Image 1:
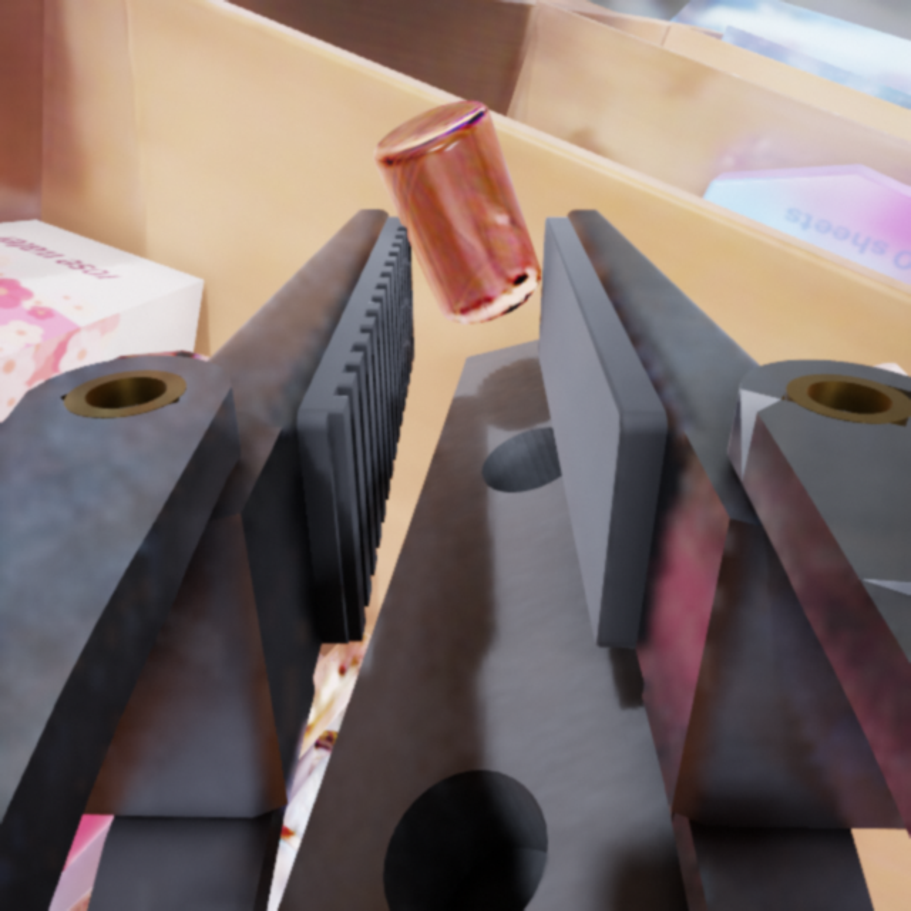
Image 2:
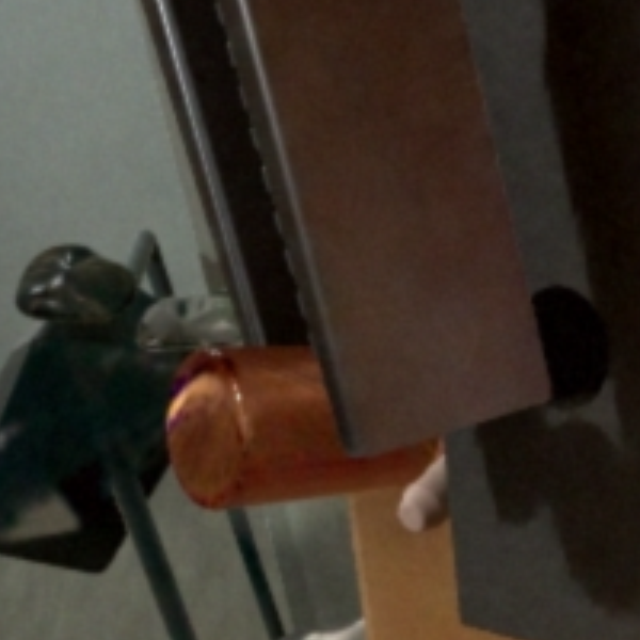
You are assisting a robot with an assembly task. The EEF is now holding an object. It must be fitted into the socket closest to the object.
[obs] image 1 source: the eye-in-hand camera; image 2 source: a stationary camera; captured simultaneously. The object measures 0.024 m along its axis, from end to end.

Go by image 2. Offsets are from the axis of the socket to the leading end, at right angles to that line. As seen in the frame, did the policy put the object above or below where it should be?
Below
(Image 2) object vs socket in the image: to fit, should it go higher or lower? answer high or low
high
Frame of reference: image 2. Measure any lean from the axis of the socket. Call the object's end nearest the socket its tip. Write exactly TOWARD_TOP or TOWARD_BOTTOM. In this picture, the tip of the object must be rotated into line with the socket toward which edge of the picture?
TOWARD_TOP
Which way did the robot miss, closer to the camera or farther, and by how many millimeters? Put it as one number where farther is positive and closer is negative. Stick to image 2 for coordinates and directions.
+3 mm
